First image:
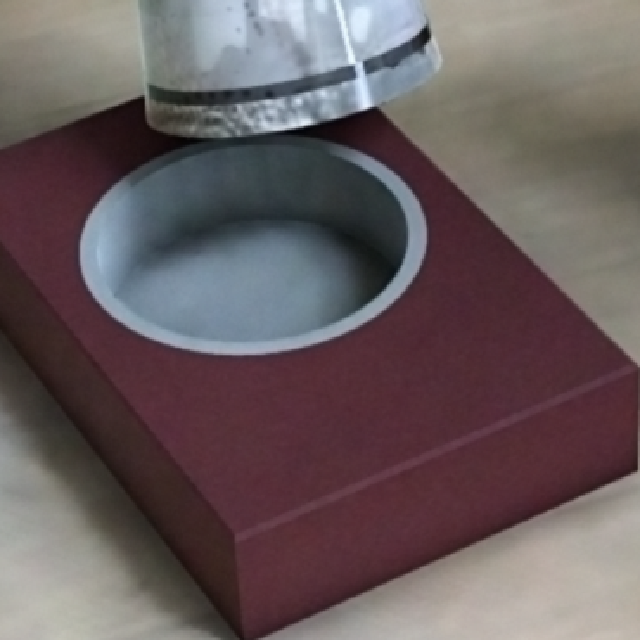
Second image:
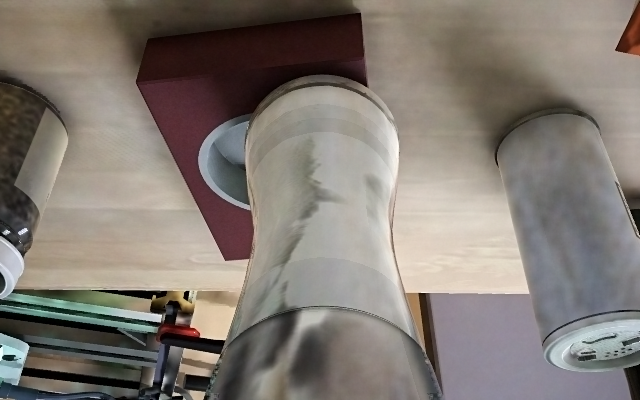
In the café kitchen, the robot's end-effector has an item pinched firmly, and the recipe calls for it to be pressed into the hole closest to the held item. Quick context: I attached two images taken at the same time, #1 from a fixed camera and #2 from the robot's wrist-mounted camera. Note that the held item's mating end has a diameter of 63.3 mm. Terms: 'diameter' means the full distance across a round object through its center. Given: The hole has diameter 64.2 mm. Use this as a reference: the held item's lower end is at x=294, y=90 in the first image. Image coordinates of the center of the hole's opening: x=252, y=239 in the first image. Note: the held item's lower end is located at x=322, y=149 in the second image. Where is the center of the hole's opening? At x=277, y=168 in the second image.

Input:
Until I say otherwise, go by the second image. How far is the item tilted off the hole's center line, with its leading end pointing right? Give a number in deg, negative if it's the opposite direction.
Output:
1

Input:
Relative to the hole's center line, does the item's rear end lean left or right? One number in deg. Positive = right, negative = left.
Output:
-1

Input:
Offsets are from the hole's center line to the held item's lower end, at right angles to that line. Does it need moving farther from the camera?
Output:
Yes.

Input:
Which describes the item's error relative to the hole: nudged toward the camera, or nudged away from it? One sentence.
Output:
It's nudged toward the camera.

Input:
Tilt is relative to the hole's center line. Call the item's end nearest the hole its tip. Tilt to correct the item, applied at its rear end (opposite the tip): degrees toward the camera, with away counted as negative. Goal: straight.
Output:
-23°

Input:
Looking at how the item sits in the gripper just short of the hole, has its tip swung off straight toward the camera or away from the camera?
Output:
Its tip has swung 23° away from the camera.

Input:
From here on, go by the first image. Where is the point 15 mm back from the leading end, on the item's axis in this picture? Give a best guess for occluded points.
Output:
x=280, y=22

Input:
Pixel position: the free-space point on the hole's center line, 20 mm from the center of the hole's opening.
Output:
x=246, y=162

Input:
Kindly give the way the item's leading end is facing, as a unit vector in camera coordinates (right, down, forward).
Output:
[0.20, 0.92, 0.34]

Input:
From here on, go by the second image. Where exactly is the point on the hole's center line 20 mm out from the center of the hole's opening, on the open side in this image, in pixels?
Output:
x=275, y=202

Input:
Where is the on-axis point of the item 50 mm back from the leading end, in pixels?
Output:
x=322, y=210

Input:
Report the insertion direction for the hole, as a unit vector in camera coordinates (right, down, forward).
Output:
[0.00, -0.79, 0.61]

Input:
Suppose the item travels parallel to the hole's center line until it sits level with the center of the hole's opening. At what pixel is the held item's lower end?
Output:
x=322, y=126

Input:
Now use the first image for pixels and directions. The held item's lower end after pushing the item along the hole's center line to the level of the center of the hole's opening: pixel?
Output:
x=297, y=141

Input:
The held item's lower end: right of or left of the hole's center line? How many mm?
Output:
Right, 10.9 mm

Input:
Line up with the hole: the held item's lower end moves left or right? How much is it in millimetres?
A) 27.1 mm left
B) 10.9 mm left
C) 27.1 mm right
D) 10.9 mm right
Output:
B
